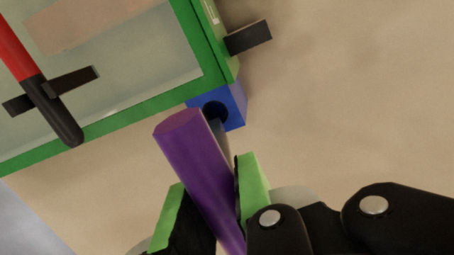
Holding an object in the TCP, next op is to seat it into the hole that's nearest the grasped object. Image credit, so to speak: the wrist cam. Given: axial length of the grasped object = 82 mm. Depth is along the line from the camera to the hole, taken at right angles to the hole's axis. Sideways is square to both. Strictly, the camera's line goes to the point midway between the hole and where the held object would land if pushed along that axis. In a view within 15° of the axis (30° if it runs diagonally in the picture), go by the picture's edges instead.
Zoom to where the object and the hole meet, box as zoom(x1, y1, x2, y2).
zoom(170, 80, 270, 180)
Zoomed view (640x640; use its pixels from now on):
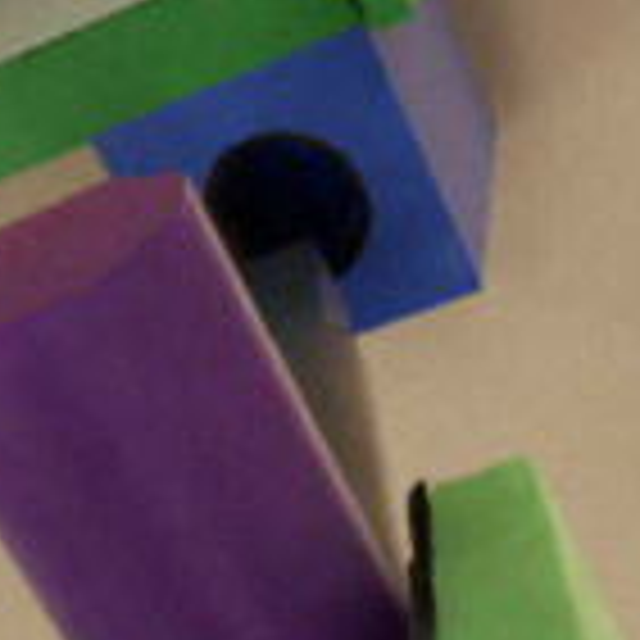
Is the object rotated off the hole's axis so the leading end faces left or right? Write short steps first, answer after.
Leading end at (289, 279)
50 mm back along its center line: (315, 558)
If it were straight, that would be at (183, 572)
The difference has a component of 117.8 px right
At about 15.02 px/mm, that's 117.8 / 15.02 = 7.8 mm
Its rear end leans asin(7.8 / 50) = 9° that way, so its leading end points left
Final answer: Left
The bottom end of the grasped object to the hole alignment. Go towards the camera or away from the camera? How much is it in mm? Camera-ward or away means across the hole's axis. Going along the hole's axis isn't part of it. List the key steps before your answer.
Leading end at (289, 279), hole at (285, 213)
Gap along the axis ≈ 2.5 mm
Pushed straight in, it lands at (292, 268)
Its miss has a component of 49.3 px away from the camera
Scale that way ≈ 9.82 px/mm
Offset = 49.3 / 9.82 = 5.0 mm
Final answer: Towards, 5.0 mm
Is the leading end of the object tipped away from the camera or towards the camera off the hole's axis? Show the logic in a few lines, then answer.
Leading end at (289, 279)
50 mm back along its center line: (315, 558)
If it were straight, that would be at (183, 572)
The difference has a component of 52.4 px towards the camera
At about 12.66 px/mm, that's 52.4 / 12.66 = 4.1 mm
Its rear end leans asin(4.1 / 50) = 5° that way, so its leading end points away from the camera
Final answer: Away
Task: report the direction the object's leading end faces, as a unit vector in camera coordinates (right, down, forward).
[-0.07, -0.38, 0.92]
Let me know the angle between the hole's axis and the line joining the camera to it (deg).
23 degrees
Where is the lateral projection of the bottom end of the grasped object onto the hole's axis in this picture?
(281, 222)
